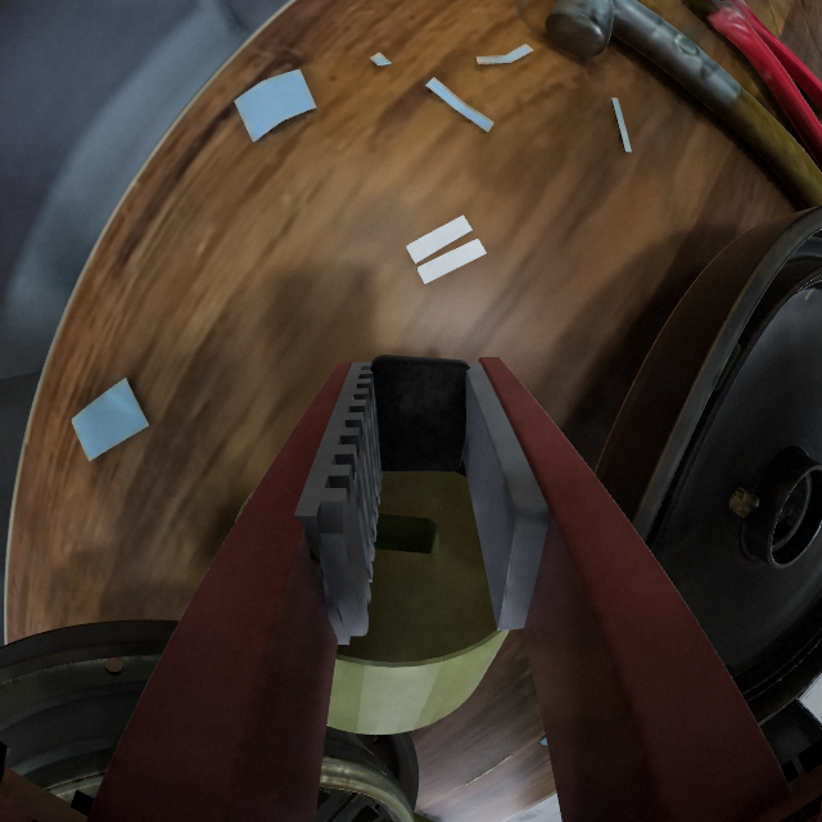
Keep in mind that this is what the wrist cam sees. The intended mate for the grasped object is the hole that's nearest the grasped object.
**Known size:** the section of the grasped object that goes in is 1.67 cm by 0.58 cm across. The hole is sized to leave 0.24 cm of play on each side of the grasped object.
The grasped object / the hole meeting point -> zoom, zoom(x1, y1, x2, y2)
zoom(230, 290, 520, 580)
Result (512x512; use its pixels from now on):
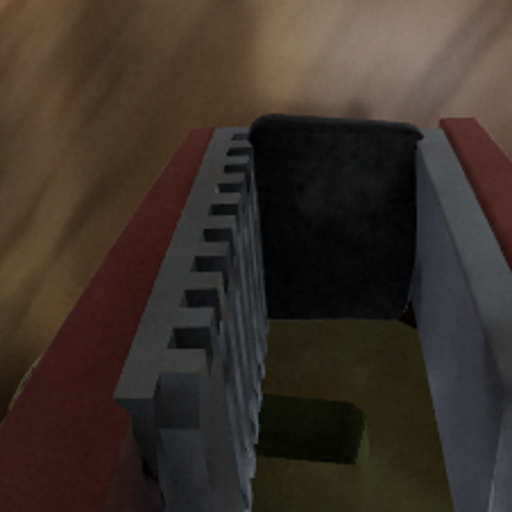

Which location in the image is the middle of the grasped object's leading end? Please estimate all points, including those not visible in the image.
[330, 315]

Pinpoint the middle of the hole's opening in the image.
[273, 424]

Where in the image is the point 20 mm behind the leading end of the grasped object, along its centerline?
[341, 135]

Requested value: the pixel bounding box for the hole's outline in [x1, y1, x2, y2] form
[178, 386, 369, 464]

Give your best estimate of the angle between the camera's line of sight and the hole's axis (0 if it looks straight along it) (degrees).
48°

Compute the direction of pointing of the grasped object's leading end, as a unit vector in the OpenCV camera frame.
[-0.04, 0.90, 0.43]

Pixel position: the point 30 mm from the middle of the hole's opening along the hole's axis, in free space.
[309, 179]

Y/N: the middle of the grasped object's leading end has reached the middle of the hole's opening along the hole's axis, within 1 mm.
no

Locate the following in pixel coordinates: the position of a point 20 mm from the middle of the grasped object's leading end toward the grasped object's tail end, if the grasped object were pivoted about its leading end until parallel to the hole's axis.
[362, 137]

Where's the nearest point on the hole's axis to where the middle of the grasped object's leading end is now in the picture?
[288, 325]

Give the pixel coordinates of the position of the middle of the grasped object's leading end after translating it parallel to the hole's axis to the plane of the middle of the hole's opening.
[313, 413]

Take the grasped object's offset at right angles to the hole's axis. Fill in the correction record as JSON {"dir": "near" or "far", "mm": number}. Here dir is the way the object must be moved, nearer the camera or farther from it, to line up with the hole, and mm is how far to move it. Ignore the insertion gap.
{"dir": "near", "mm": 3.1}

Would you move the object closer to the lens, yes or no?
Yes

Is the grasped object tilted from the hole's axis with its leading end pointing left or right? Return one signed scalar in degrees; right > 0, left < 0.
6

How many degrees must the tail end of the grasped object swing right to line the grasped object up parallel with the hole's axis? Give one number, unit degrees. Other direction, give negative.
6

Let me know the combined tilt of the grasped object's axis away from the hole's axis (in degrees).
6°
